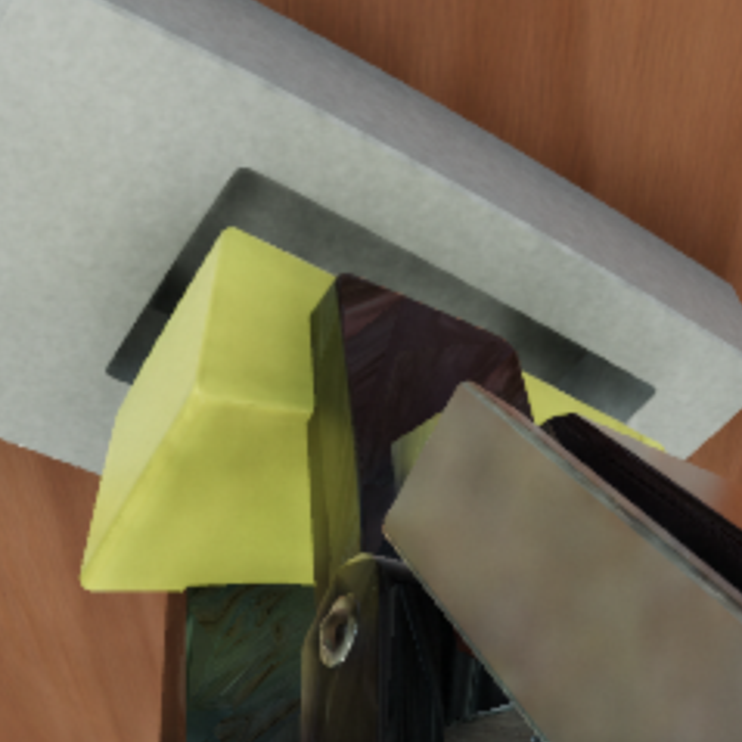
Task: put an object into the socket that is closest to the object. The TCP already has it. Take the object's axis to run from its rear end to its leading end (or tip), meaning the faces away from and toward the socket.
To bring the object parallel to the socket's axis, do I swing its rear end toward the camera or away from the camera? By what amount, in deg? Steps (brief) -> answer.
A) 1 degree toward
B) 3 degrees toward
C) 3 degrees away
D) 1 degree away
Leading end at [400, 423]
10 mm back along its center line: [402, 484]
If it were straight, that would be at [410, 486]
The difference has a component of 3.2 px toward the camera
At about 6.09 px/mm, that's 3.2 / 6.09 = 0.5 mm
Its rear end leans asin(0.5 / 10) = 3° that way, so its leading end points away from the camera
=> C

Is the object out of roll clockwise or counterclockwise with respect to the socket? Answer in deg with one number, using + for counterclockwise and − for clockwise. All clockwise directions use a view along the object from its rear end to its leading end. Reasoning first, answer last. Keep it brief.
Across its leading end, its midline runs from [166, 320] to [597, 511]
Matched to the socket, that would run from [173, 310] to [589, 519]
So it's rolled about 3° counterclockwise
=> 3

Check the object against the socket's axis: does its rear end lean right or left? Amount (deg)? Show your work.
Leading end at [400, 423]
10 mm back along its center line: [402, 484]
If it were straight, that would be at [410, 486]
The difference has a component of 7.5 px left
At about 9.11 px/mm, that's 7.5 / 9.11 = 0.8 mm
Its rear end leans asin(0.8 / 10) = 5° that way, so its leading end points right
=> Left, 5 degrees

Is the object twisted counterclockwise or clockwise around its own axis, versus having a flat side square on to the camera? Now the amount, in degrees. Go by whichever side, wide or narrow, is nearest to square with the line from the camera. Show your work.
Across its leading end, its midline runs from [166, 320] to [597, 511]
Square to the camera, that would run from [148, 435] to [652, 413]
So it's rolled about 34° clockwise
=> Clockwise, 34 degrees
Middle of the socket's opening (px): [396, 377]
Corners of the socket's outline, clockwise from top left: [239, 164], [665, 385], [507, 532], [101, 373]
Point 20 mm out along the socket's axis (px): [417, 498]
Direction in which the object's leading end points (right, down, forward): [-0.04, -0.70, 0.71]
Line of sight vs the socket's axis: 43 degrees

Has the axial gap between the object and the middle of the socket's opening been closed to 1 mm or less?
No
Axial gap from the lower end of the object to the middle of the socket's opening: 8.8 mm
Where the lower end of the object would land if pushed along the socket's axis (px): [391, 373]
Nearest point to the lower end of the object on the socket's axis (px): [404, 427]
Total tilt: 6 degrees
